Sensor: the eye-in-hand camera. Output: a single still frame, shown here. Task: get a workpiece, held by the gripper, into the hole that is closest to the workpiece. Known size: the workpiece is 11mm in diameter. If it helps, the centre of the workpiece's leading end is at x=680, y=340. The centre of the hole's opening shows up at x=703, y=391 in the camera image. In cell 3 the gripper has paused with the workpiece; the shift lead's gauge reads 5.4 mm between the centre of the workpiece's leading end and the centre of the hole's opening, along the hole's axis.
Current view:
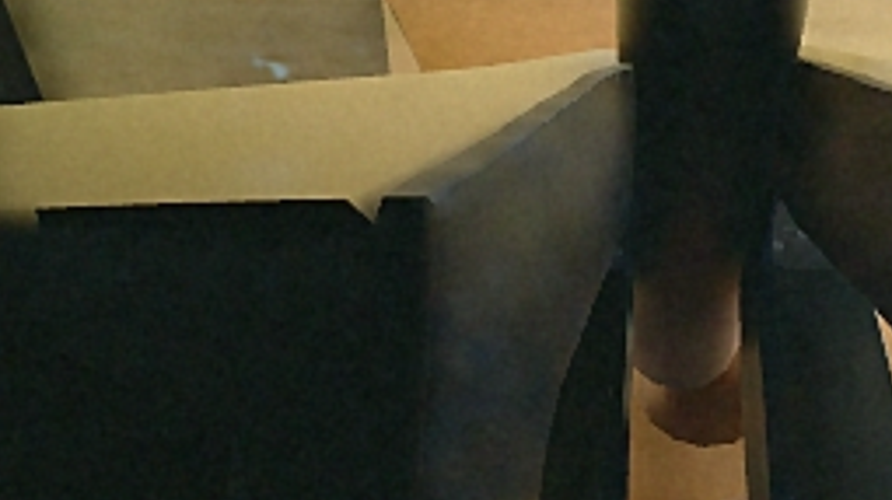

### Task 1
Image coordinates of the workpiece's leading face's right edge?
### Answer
x=737, y=349
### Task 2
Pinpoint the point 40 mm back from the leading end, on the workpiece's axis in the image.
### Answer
x=703, y=90
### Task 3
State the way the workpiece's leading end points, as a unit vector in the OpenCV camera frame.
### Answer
[-0.02, 0.43, 0.90]
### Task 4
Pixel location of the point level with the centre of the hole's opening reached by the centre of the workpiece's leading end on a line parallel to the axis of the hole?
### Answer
x=674, y=374
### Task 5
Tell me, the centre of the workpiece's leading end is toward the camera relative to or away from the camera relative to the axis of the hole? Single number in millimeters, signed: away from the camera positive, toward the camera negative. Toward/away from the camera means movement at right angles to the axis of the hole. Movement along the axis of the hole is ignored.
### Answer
+1.5
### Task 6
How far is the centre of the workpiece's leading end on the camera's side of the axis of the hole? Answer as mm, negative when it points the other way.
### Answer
-1.5
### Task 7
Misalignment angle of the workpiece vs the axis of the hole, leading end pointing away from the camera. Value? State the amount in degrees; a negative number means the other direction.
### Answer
+16
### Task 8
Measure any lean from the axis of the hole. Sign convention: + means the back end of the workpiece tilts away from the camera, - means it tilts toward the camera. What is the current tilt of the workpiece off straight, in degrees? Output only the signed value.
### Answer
-16
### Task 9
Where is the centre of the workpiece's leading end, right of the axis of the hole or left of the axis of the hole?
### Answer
Left
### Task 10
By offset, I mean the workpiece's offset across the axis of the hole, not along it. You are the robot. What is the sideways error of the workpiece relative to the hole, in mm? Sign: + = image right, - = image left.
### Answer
-3.1 mm
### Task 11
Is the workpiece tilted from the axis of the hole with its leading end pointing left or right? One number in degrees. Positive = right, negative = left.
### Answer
+1
